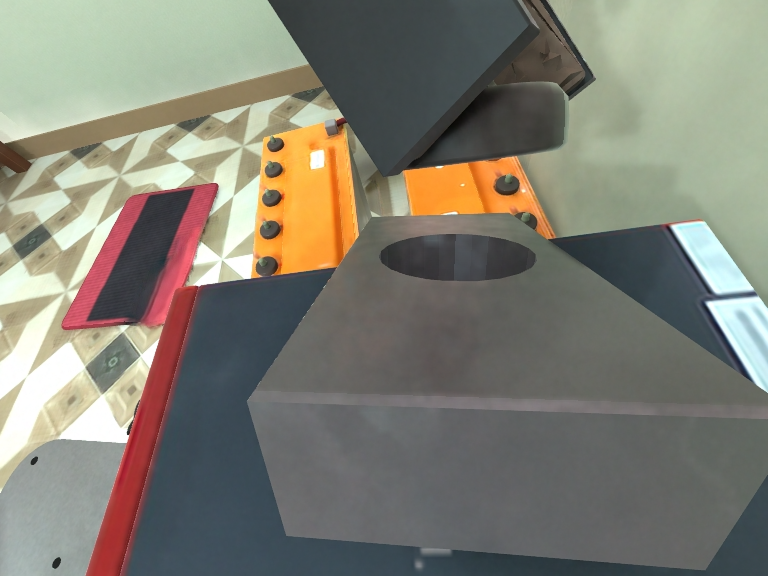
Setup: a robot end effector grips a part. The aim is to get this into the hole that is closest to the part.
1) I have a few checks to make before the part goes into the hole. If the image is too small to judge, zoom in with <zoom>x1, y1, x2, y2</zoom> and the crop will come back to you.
<zoom>310, 0, 690, 380</zoom>
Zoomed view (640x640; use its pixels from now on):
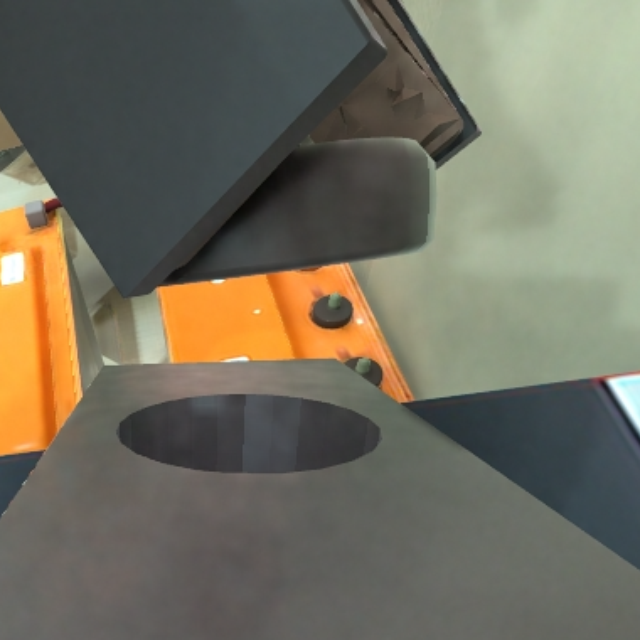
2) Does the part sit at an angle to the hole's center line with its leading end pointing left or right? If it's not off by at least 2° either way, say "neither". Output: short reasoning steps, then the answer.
Leading end at (267, 270)
10 mm back along its center line: (265, 180)
If it were straight, that would be at (272, 179)
The difference has a component of 7.3 px left
At about 8.78 px/mm, that's 7.3 / 8.78 = 0.8 mm
Its tail end leans asin(0.8 / 10) = 5° that way, so its leading end points right
Answer: Right
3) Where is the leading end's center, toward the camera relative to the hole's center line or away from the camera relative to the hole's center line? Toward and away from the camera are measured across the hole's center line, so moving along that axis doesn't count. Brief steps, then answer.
Leading end at (267, 270), hole at (242, 425)
Gap along the axis ≈ 20.8 mm
Pushed straight in, it lands at (258, 429)
Its miss has a component of 3.6 px toward the camera
Scale that way ≈ 2.13 px/mm
Offset = 3.6 / 2.13 = 1.7 mm
Answer: Toward
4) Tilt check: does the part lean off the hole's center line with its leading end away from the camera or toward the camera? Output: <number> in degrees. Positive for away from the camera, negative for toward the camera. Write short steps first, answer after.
If it were straight, the part would be seen about 88° from end-on
It's seen about 89° from end-on
Its tail end leans 89 - 88 = 1° away from the camera, so its leading end points toward the camera
Answer: -1
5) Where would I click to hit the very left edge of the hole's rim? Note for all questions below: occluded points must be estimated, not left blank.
(119, 422)
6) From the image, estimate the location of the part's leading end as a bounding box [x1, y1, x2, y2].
[125, 249, 432, 290]
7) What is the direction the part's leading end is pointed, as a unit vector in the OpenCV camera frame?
[0.13, 0.92, 0.36]
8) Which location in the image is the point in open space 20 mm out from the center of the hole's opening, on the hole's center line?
(248, 277)
